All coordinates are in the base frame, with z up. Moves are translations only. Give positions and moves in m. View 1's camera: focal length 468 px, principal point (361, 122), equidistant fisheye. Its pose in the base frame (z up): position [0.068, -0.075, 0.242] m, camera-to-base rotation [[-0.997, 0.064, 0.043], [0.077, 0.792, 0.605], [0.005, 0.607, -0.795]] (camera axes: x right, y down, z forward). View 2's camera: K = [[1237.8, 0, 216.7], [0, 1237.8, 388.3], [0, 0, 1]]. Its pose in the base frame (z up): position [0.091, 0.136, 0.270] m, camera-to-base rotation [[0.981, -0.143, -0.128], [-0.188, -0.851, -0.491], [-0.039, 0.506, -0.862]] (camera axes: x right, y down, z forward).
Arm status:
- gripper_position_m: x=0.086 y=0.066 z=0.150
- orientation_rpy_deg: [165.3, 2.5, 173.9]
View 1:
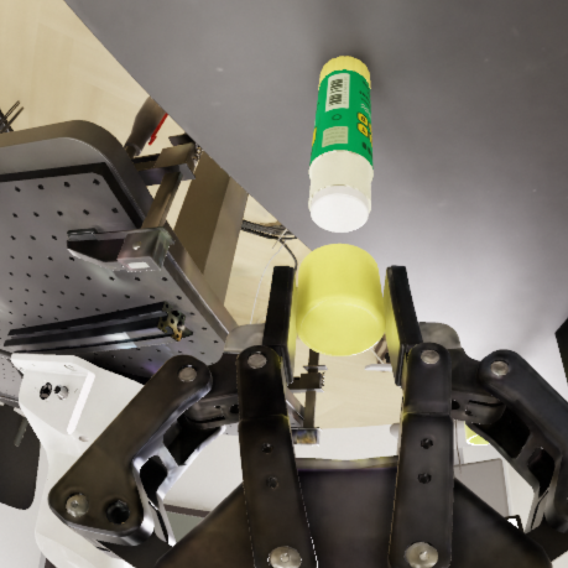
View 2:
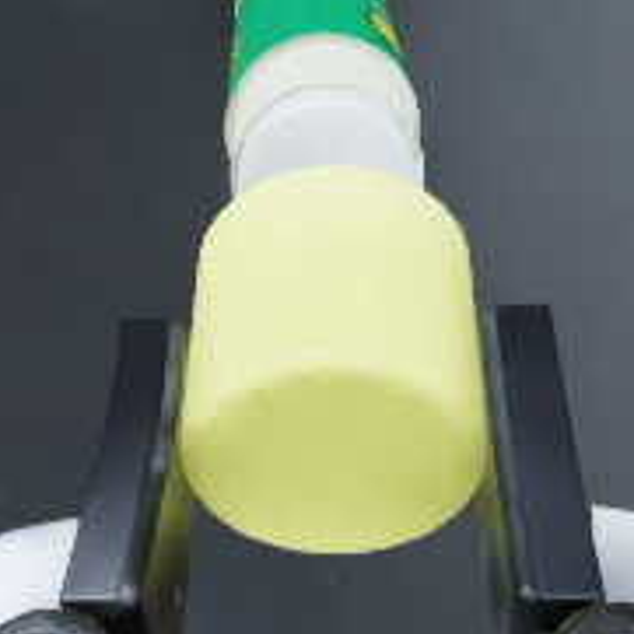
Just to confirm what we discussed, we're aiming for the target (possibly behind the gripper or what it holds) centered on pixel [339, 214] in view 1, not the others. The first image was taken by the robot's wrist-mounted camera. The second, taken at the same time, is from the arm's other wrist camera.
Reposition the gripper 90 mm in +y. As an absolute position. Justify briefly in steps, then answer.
Now at x=0.086 y=0.066 z=0.150
Move by x=0.000 y=0.090 z=0.000
x: 0.086 + 0.000 = 0.086
y: 0.066 + 0.090 = 0.156
z: 0.150 + 0.000 = 0.150
=> x=0.086 y=0.156 z=0.150
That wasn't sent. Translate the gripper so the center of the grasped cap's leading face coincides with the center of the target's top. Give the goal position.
x=0.086 y=0.064 z=0.120
